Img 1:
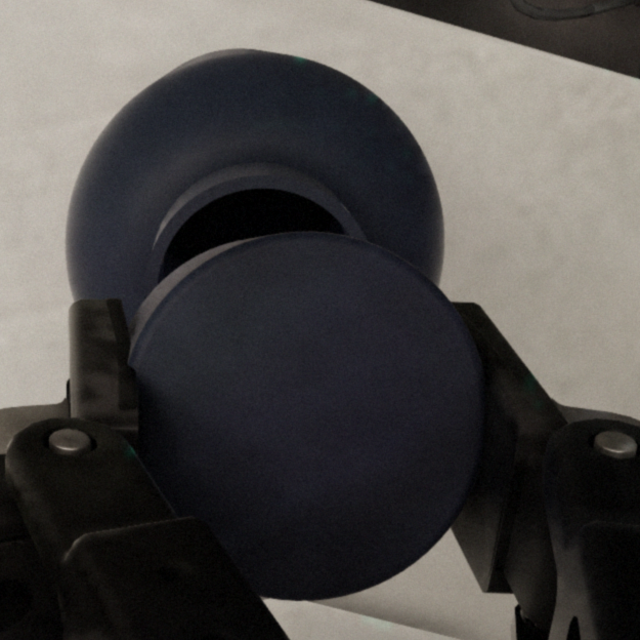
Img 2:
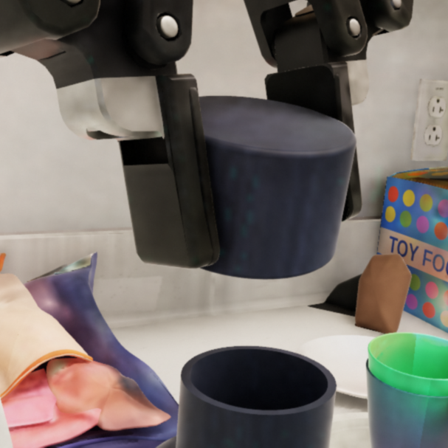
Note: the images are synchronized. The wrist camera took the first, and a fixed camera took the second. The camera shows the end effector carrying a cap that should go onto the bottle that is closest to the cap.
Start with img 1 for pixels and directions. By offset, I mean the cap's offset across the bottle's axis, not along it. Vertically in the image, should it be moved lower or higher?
Higher
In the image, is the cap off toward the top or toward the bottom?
Bottom
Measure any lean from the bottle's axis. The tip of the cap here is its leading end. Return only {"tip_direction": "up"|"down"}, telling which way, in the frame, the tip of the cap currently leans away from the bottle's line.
{"tip_direction": "down"}
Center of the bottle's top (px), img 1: (260, 292)
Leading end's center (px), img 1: (268, 395)
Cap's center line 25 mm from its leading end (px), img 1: (301, 416)
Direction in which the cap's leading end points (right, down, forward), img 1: [-0.03, -0.08, 1.00]
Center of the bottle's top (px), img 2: (259, 376)
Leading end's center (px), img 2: (245, 236)
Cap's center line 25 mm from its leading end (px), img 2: (259, 134)
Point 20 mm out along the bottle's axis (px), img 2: (266, 295)
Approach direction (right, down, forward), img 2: [-0.09, 0.98, 0.20]
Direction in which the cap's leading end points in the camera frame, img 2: [-0.15, 0.91, 0.38]
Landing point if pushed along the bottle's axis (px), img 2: (234, 364)
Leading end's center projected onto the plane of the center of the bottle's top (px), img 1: (260, 343)
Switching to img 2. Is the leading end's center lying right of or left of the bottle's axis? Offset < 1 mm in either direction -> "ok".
Left
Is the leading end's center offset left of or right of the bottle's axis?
Left
